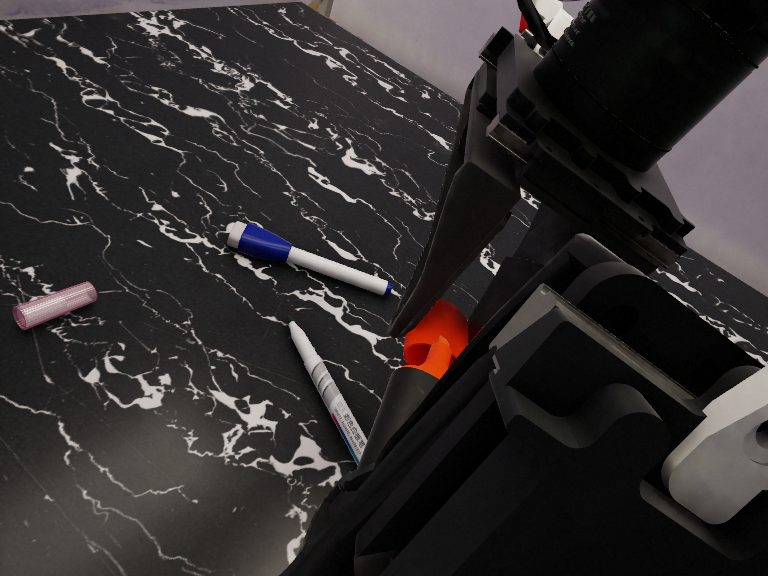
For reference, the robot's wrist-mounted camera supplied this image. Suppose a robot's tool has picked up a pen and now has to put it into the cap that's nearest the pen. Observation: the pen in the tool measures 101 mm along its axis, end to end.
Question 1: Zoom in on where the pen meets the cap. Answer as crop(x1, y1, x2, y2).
crop(390, 250, 550, 410)
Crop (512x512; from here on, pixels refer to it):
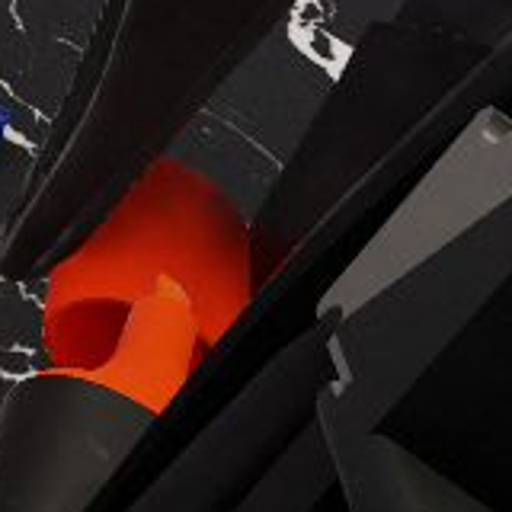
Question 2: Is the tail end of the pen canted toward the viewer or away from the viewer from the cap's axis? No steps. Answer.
away
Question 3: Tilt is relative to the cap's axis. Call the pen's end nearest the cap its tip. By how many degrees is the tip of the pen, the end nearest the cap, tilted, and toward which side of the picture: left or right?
8° to the right
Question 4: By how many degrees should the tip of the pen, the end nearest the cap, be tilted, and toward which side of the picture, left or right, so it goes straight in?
8° to the left
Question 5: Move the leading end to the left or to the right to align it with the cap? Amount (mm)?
left, 2.5 mm
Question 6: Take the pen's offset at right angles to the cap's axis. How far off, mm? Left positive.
-2.5 mm
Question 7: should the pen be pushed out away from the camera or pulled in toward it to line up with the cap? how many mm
pushed out away from the camera, 15.6 mm
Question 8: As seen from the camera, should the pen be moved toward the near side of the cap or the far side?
far
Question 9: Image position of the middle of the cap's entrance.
(145, 366)
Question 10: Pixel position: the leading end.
(175, 282)
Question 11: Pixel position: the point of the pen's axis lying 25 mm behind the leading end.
(126, 441)
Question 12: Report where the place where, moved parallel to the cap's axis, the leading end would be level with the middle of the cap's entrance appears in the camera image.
(176, 266)
